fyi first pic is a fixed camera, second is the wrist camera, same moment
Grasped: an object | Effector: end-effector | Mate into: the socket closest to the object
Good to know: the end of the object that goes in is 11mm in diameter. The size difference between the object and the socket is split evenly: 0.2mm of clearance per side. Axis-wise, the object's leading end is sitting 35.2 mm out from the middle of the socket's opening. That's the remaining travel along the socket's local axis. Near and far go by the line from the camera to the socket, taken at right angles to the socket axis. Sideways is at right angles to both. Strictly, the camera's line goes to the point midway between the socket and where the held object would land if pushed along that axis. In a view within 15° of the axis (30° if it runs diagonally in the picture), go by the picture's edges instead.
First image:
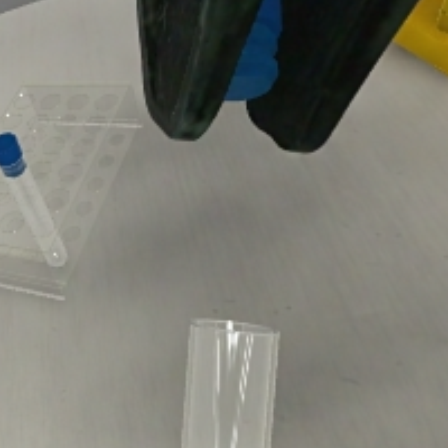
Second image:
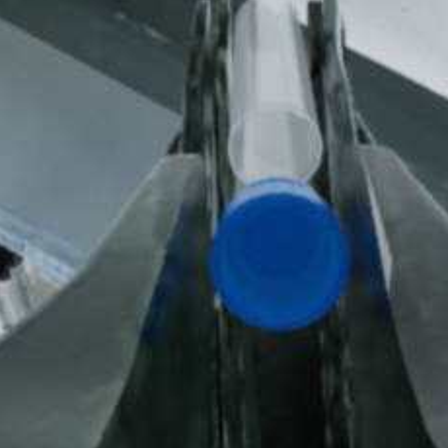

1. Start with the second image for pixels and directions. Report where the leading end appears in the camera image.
(277, 226)
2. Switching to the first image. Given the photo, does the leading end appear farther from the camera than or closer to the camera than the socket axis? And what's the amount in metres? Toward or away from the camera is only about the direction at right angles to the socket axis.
Farther, 0.0021 m
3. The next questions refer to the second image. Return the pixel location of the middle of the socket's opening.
(275, 148)
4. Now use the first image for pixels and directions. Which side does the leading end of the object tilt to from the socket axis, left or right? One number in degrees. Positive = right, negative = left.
+5.4
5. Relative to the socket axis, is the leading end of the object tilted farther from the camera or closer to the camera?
Closer
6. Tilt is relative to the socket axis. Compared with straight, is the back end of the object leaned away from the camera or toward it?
Away from the camera
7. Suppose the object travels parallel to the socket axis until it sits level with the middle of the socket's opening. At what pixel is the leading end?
(220, 322)
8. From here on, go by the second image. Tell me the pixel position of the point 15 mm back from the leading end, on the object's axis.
(279, 258)
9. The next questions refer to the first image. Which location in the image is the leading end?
(238, 89)
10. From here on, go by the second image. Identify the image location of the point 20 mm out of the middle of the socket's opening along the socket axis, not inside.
(278, 201)
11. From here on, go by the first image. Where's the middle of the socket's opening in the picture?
(233, 325)
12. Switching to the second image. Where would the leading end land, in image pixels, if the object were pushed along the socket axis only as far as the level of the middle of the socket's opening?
(271, 127)
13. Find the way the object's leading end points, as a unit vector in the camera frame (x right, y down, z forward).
[-0.01, -0.09, 1.00]
